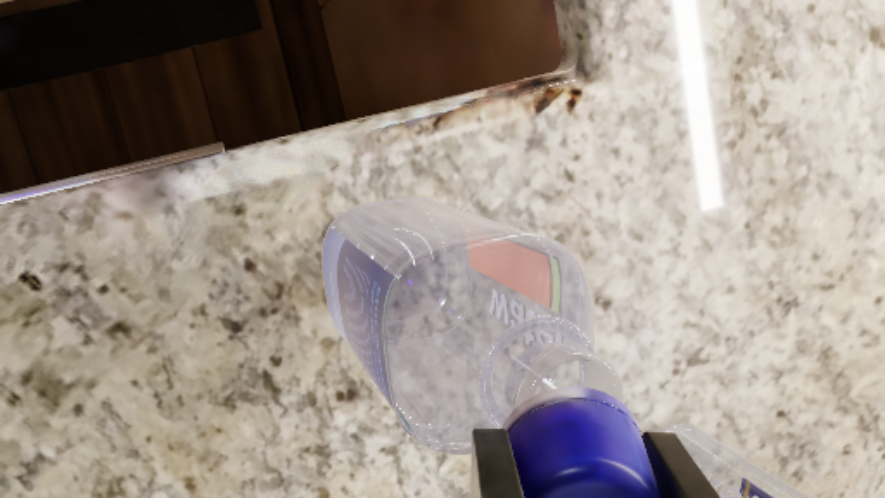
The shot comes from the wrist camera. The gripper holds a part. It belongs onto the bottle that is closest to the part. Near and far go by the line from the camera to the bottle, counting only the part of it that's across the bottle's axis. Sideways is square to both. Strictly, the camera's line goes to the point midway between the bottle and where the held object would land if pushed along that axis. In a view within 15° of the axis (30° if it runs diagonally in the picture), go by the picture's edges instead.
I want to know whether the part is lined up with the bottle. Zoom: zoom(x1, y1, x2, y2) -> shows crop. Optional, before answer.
zoom(310, 208, 600, 498)
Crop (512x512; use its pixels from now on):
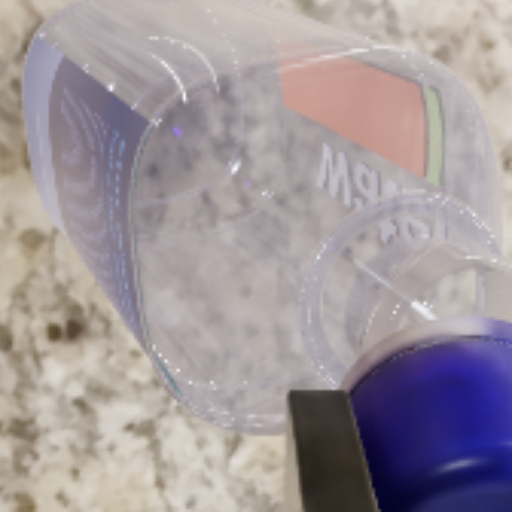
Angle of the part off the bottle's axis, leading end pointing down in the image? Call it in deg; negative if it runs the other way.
-25
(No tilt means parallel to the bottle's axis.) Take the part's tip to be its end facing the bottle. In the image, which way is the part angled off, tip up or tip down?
Tip up
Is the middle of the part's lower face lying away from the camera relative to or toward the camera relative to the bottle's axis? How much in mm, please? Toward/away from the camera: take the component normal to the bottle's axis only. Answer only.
toward, 2 mm
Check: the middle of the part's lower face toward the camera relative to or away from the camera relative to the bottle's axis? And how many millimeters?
toward, 2 mm
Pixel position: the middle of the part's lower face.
(456, 415)
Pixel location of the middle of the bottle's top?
(468, 349)
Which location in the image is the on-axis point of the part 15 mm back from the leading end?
(475, 505)
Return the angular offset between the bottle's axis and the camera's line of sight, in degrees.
34°
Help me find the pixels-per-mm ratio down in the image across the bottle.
7.7
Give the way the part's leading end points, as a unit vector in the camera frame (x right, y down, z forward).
[0.00, -0.45, 0.89]
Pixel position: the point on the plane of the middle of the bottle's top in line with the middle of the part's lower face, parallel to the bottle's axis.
(421, 385)
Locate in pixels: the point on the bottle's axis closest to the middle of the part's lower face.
(505, 377)
